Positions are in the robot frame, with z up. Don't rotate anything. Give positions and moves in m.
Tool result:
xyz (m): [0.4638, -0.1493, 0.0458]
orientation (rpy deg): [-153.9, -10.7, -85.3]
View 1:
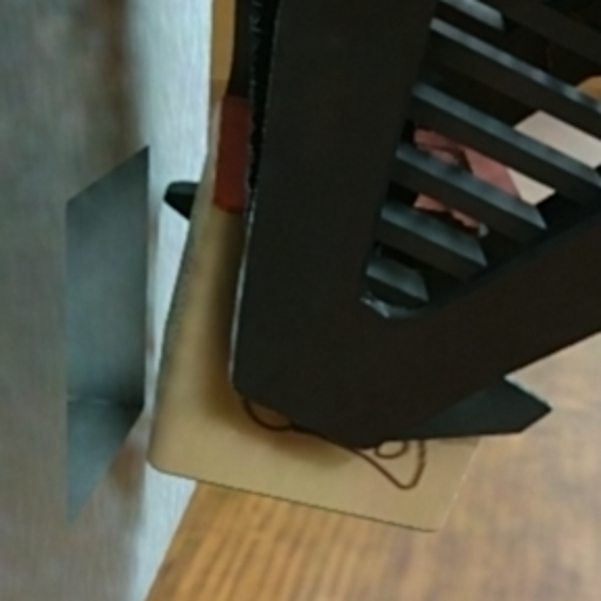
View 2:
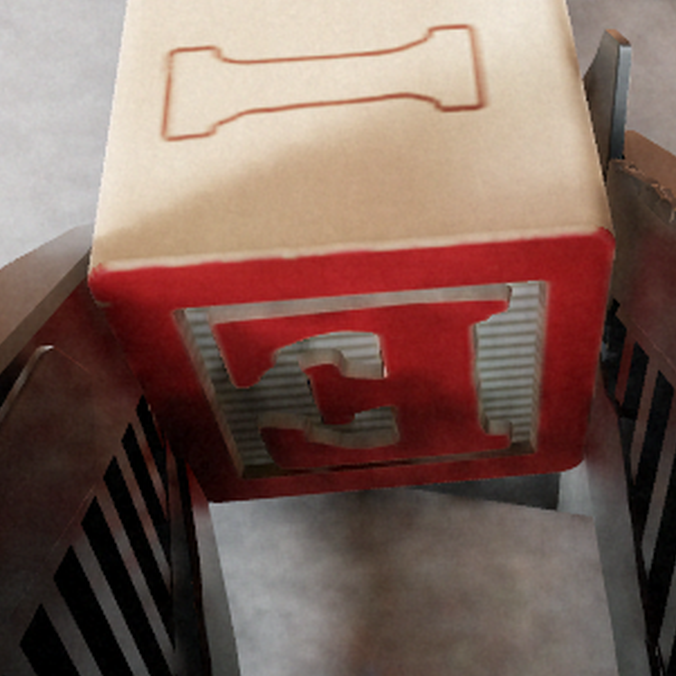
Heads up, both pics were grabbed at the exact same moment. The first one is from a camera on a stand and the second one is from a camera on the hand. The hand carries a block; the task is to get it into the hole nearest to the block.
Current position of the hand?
[0.4638, -0.1493, 0.0458]

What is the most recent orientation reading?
[-153.9, -10.7, -85.3]

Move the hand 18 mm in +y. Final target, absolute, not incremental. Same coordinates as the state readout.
[0.4638, -0.1313, 0.0458]
